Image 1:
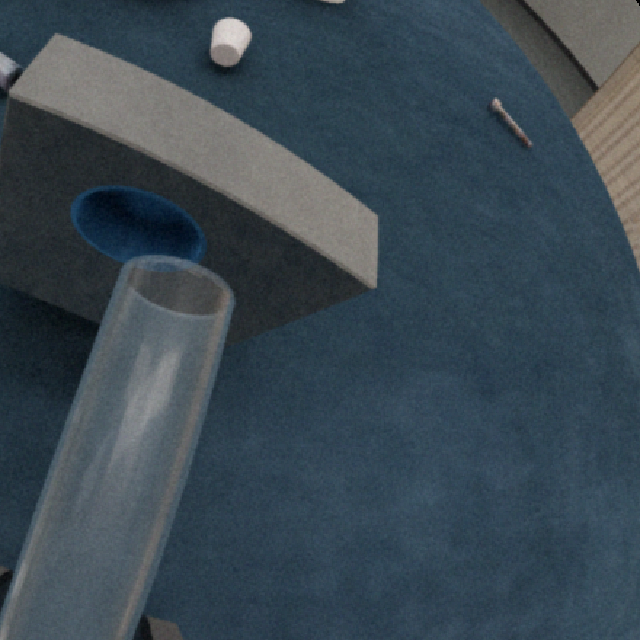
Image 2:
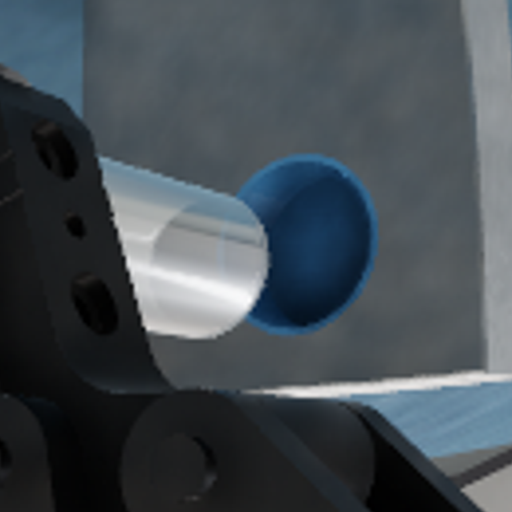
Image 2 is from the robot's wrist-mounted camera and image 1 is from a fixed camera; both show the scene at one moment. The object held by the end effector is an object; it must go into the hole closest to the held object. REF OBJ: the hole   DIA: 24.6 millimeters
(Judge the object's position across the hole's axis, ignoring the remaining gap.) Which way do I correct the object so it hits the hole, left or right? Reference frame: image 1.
left
